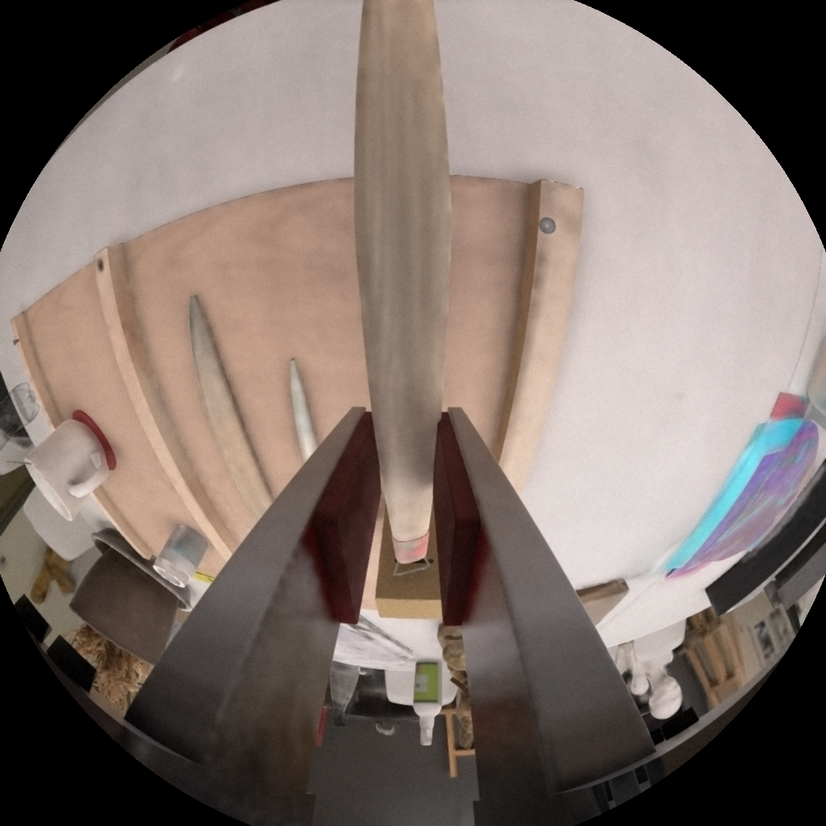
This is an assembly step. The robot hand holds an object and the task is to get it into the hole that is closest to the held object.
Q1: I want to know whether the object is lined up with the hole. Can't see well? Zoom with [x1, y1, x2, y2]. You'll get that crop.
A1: [320, 420, 490, 590]
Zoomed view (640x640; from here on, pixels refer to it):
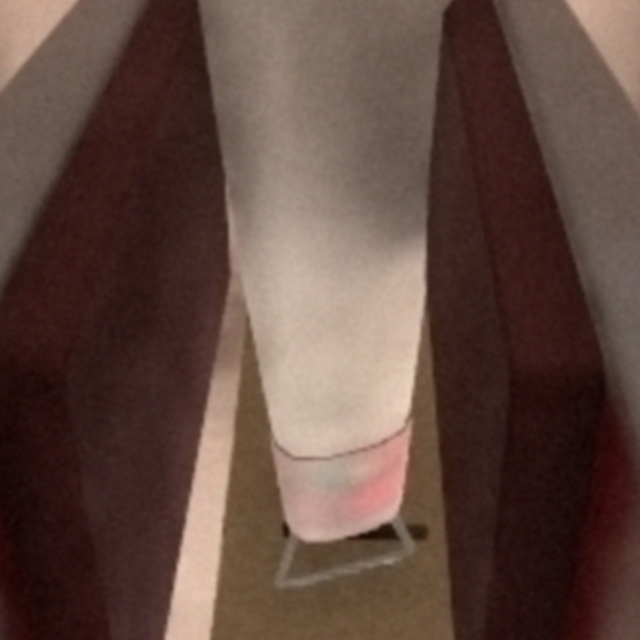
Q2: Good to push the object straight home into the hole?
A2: Not yet. Tilt the object's rear end 14° away from the viewer, pivoting on its leading end. Roll it 17° clockwise, as seen from its rear end. Shift the object 1.3 mm to the right and 8.6 mm away from the viewer. Then guide it straight in.
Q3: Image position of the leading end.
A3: x=345, y=570
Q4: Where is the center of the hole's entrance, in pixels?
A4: x=354, y=531
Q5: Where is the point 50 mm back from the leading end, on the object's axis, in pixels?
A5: x=342, y=467
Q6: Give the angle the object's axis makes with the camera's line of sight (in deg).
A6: 14°
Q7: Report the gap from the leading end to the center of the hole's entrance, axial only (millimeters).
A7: 2.6 mm
